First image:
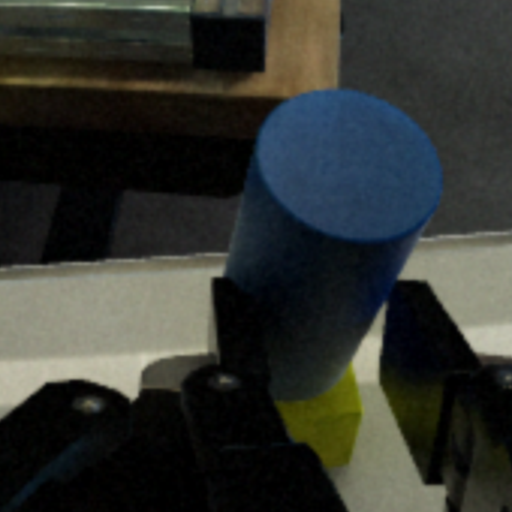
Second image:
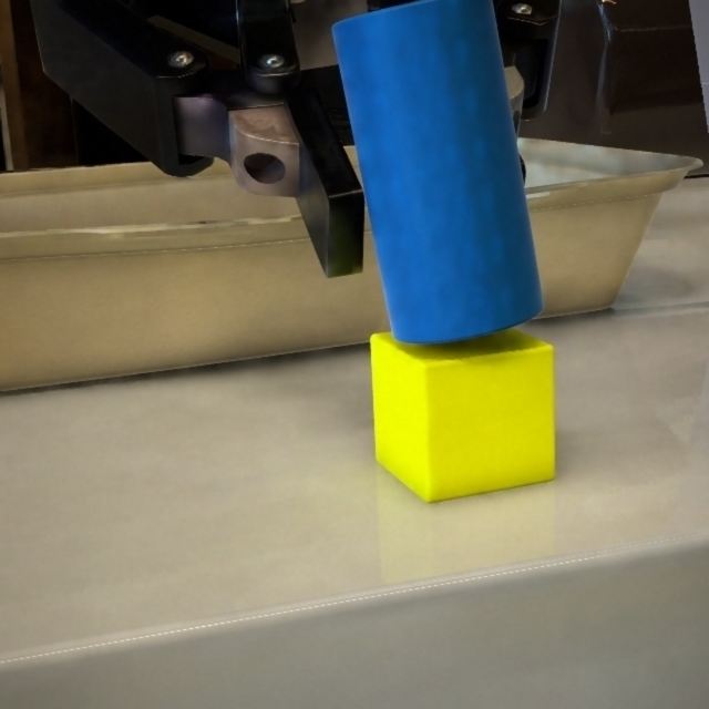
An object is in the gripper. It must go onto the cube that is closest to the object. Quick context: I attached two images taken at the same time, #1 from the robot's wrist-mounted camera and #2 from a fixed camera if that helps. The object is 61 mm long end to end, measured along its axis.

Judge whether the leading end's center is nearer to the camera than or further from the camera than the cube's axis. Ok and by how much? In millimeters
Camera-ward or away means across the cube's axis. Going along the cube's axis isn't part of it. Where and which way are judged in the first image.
Further, 4 mm
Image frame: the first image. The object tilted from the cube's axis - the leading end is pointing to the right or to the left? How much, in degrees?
Left, 9°
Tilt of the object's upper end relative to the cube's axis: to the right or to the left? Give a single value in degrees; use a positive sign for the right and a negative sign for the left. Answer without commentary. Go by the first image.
9
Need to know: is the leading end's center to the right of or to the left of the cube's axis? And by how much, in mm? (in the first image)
Left, 1 mm
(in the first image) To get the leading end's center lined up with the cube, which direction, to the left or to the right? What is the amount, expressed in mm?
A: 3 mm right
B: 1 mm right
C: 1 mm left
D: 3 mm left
B
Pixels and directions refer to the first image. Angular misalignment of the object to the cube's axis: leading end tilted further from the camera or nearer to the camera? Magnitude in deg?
Further, 4°
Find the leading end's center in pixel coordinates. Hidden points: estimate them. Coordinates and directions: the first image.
[282, 336]
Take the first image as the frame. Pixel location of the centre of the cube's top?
[286, 363]
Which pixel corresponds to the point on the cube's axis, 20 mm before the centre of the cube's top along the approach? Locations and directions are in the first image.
[290, 311]
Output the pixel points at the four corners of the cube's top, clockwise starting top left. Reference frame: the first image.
[210, 315], [338, 299], [365, 413], [228, 432]
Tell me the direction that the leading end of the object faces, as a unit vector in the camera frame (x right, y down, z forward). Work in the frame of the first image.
[-0.13, 0.56, 0.82]
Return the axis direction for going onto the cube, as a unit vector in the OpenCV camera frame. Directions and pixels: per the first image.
[0.02, 0.64, 0.77]
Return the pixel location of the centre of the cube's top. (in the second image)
[459, 338]
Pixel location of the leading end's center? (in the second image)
[468, 323]
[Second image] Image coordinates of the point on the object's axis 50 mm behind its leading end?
[417, 66]
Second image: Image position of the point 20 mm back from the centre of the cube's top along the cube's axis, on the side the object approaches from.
[456, 239]
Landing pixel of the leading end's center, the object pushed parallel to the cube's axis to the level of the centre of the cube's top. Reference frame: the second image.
[468, 343]
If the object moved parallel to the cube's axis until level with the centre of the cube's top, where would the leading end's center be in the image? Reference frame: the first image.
[282, 346]
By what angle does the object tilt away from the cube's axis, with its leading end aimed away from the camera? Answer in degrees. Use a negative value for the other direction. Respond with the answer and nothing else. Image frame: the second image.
-2
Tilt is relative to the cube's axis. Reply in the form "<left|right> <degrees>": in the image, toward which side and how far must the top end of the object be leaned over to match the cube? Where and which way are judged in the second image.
right 10
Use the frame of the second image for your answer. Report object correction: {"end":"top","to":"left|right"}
{"end":"top","to":"right"}
